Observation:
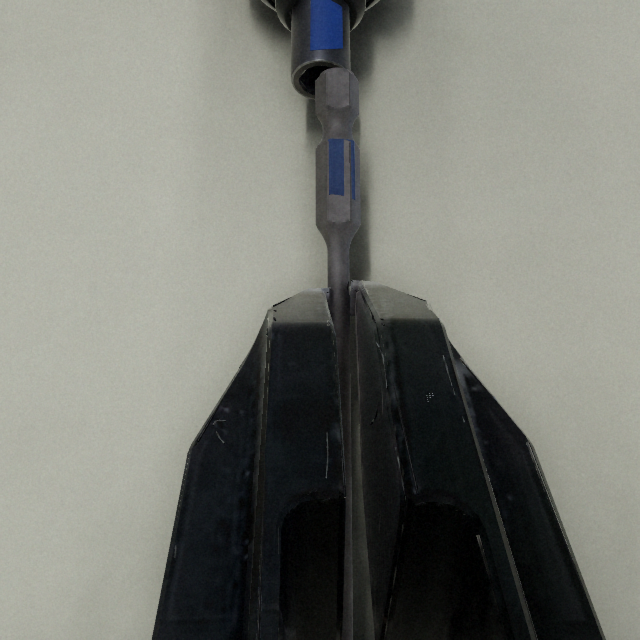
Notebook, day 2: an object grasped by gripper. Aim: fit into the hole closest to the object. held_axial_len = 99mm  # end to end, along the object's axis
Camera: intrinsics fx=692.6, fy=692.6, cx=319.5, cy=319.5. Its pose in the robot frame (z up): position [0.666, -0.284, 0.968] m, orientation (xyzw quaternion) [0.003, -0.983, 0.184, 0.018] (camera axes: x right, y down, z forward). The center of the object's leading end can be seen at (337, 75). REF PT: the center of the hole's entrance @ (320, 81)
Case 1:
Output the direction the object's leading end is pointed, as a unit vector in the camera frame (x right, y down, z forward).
[0.00, -0.99, 0.16]
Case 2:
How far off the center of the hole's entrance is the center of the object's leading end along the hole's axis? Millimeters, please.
3.2 mm
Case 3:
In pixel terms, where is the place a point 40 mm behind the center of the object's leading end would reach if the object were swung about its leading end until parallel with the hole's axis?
(339, 301)
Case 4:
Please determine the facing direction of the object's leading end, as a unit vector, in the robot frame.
[0.01, -0.98, 0.21]
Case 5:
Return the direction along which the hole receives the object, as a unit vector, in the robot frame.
[0.00, -1.00, 0.00]
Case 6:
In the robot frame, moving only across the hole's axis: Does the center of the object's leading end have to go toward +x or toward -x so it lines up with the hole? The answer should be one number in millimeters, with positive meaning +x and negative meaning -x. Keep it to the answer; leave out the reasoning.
2.4
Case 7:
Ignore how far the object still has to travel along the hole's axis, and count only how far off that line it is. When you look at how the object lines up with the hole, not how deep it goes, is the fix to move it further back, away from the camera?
Yes
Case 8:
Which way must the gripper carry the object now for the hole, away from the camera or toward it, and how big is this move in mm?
Away from the camera, 5.1 mm.
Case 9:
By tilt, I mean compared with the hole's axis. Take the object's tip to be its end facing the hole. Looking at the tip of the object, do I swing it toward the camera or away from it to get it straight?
Away
